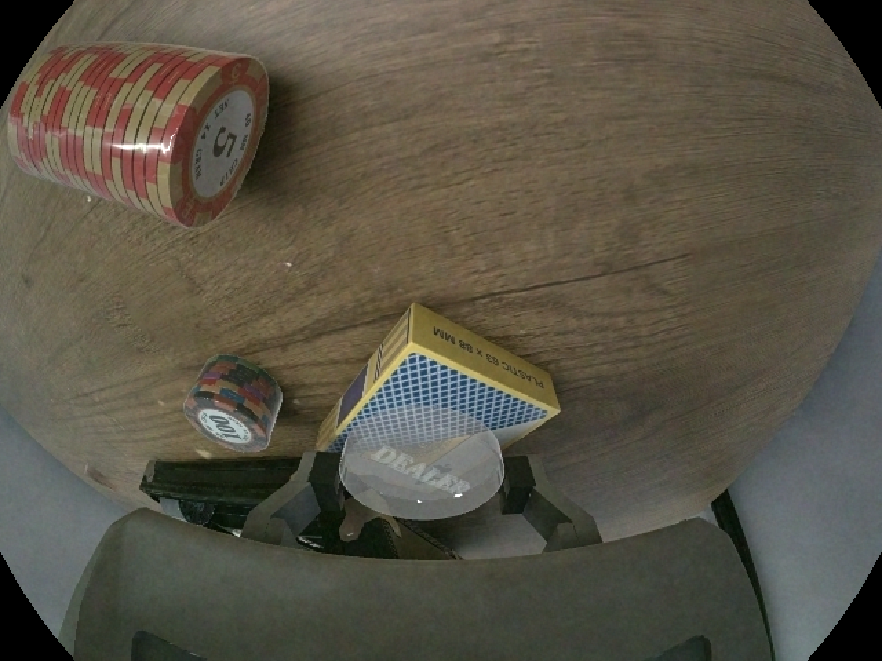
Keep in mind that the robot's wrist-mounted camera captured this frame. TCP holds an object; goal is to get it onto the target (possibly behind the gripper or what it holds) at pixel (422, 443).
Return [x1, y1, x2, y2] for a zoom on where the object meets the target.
[200, 260, 600, 660]
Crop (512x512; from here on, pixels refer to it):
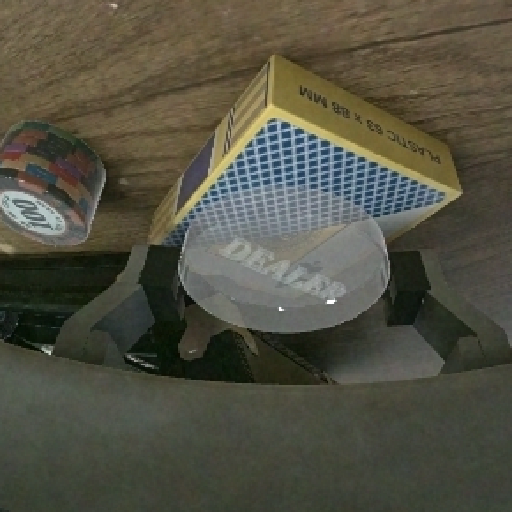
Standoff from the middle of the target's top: 8.4 mm
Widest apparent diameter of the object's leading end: 199 px
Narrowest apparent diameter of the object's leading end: 123 px
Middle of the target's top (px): x=285, y=235
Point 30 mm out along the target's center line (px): x=284, y=325
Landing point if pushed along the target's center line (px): x=284, y=234
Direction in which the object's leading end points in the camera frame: [-0.03, -0.50, 0.86]
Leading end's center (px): x=284, y=257
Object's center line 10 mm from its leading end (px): x=284, y=284

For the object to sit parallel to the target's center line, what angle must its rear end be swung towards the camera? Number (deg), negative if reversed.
-11

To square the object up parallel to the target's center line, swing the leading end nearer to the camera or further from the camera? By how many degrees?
11° nearer

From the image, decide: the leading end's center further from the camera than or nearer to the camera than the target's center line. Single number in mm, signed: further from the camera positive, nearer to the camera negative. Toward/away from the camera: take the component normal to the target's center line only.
-0.8
